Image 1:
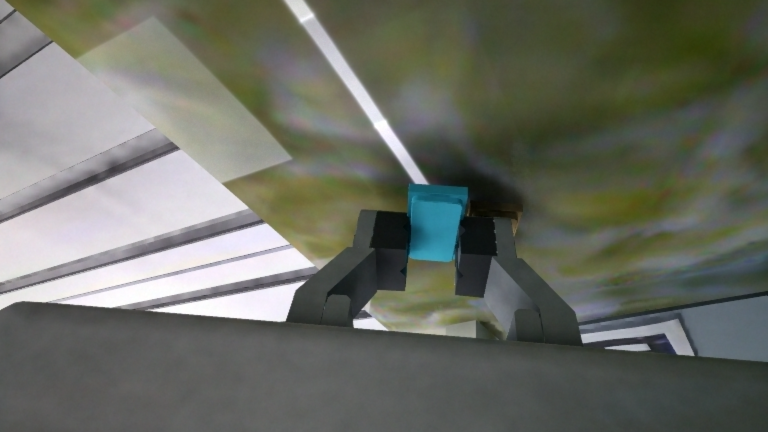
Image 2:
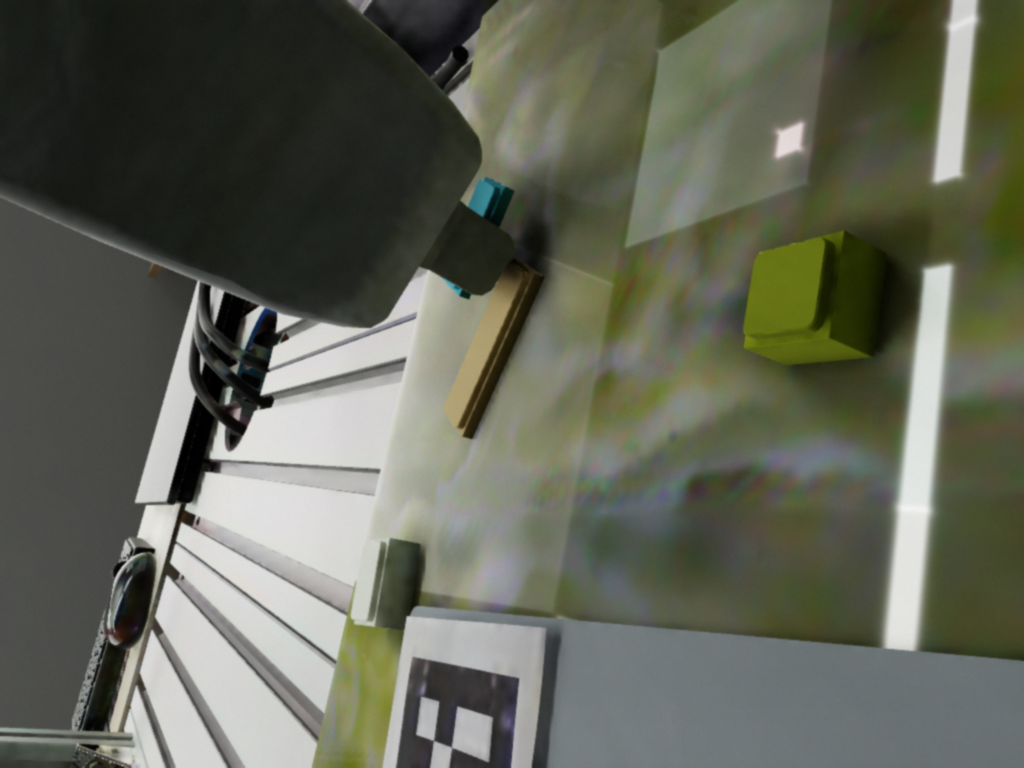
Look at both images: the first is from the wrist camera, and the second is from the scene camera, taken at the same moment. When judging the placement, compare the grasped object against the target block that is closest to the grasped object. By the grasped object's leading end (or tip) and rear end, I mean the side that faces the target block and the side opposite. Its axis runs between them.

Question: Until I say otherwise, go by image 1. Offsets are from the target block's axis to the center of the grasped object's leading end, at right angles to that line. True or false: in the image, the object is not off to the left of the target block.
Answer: False

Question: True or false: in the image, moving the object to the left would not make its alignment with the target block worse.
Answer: False

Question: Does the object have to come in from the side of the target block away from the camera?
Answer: No

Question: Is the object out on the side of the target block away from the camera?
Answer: No

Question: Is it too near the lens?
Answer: Yes
